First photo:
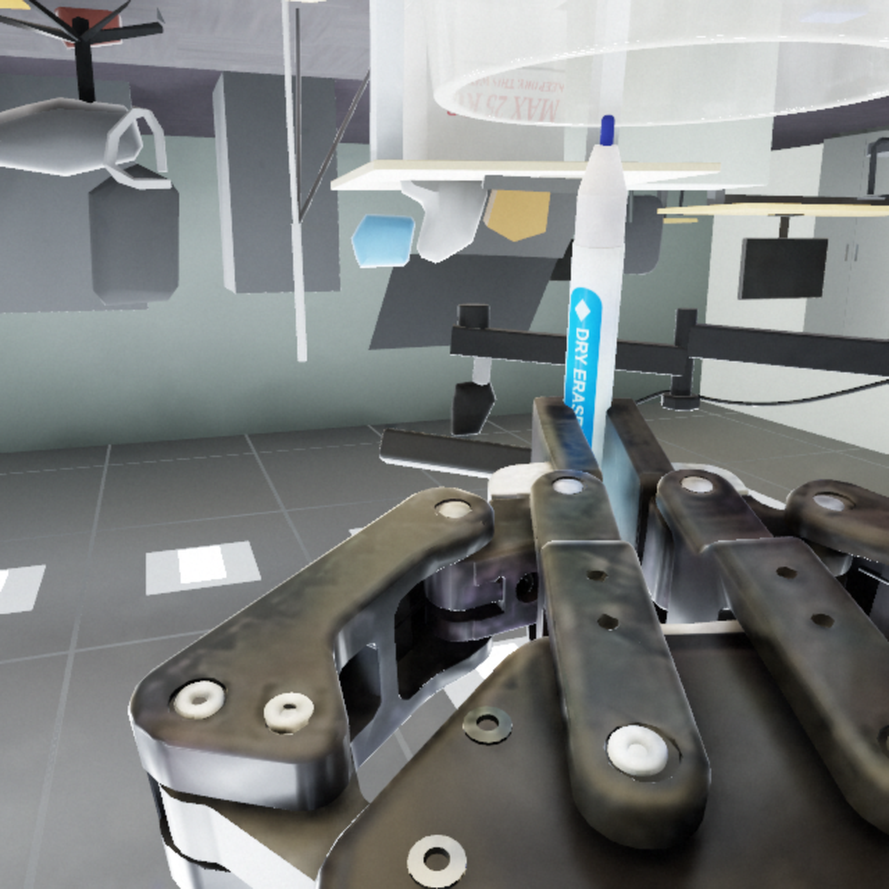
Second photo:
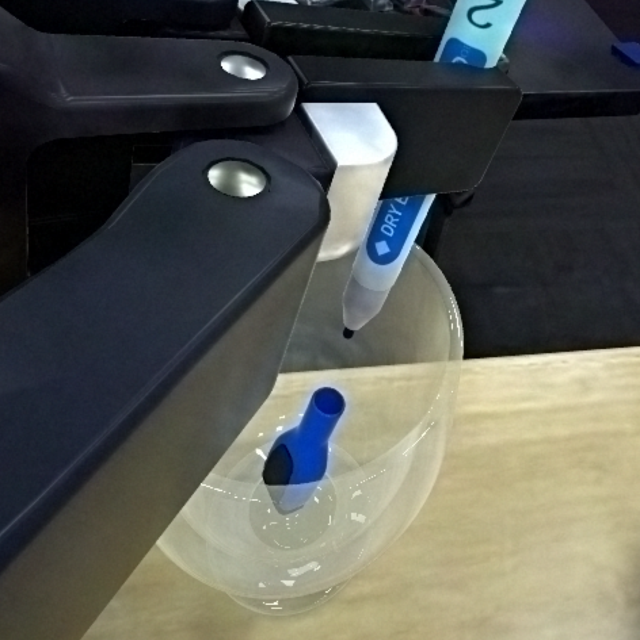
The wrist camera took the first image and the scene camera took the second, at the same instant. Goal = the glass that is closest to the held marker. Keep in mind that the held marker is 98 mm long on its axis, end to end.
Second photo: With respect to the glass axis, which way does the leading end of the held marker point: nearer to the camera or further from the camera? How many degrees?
nearer, 5°
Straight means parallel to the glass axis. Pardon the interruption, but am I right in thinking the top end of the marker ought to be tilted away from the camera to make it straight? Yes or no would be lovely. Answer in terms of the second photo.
No
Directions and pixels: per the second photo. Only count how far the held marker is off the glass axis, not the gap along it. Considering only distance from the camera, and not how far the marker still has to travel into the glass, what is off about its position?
It is too close to the camera
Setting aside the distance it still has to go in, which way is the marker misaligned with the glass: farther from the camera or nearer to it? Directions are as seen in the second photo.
Nearer
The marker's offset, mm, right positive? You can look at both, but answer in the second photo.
10.9 mm
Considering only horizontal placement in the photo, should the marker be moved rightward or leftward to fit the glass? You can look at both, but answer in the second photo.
It should be moved leftward.
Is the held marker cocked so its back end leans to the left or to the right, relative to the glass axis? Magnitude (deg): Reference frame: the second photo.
right, 10°
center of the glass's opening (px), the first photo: (672, 95)
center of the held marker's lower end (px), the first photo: (608, 114)
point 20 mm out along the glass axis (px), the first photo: (666, 221)
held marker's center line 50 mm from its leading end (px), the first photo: (589, 383)
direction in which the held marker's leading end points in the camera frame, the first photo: [-0.01, -0.90, -0.44]
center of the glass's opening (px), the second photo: (299, 322)
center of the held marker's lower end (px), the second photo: (346, 336)
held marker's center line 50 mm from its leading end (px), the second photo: (417, 172)
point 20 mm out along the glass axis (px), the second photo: (301, 269)
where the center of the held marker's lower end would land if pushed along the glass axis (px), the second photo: (346, 340)
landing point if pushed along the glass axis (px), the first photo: (608, 103)
